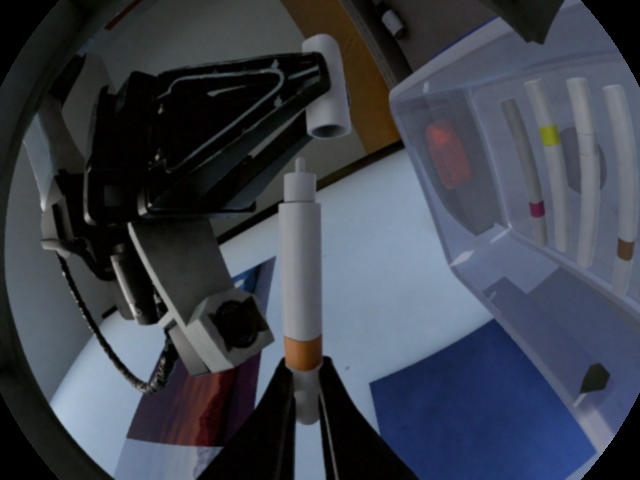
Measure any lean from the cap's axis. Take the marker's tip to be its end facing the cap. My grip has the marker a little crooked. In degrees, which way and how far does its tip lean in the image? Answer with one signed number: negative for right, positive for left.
-4°
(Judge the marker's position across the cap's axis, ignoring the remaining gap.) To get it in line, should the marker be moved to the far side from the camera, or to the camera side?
To the camera side, 6 mm.
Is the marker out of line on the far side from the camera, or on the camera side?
On the far side from the camera, 6 mm.
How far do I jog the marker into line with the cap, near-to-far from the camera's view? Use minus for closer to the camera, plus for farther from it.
-6 mm
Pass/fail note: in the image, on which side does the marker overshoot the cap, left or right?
Left
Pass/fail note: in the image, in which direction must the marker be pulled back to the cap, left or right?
Right
